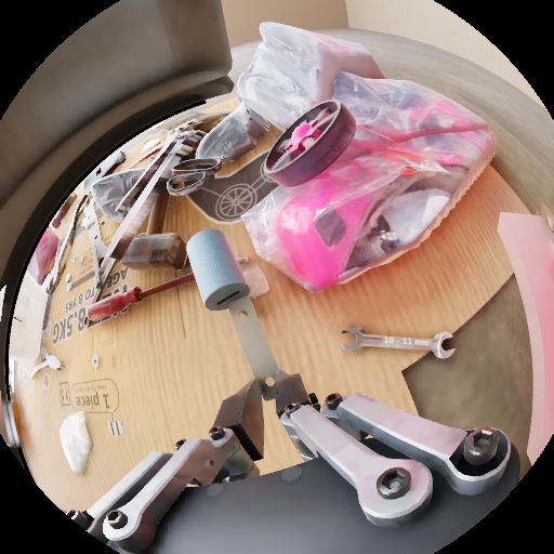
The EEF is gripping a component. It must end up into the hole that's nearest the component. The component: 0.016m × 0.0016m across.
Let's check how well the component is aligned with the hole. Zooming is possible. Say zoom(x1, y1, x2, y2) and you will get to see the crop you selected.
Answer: zoom(180, 240, 310, 370)
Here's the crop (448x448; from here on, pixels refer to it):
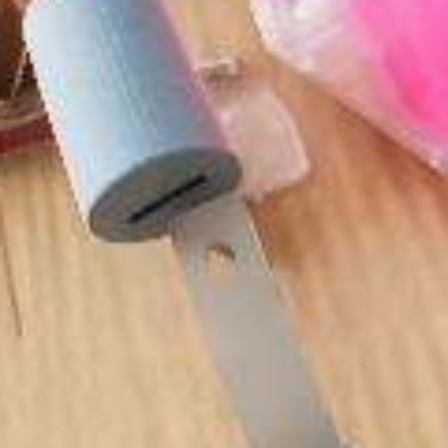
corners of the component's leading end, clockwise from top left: (164, 221), (237, 189), (239, 191), (167, 223)
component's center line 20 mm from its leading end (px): (237, 301)
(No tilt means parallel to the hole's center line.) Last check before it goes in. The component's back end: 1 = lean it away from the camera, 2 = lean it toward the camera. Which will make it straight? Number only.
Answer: 2
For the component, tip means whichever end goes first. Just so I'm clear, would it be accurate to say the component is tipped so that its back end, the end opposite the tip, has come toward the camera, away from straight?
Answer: No
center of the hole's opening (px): (166, 199)
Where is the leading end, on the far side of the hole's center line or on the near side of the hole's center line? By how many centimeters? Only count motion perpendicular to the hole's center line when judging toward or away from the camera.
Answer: 0.19 cm to the far side
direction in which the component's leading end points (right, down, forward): [-0.38, -0.85, 0.36]
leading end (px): (201, 206)
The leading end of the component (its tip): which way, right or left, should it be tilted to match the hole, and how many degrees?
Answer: Left, 4°
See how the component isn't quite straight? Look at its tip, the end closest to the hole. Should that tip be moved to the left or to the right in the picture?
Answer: Left
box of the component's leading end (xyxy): [164, 189, 239, 223]
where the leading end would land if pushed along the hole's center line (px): (195, 191)
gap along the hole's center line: 0.35 cm
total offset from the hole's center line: 0.61 cm
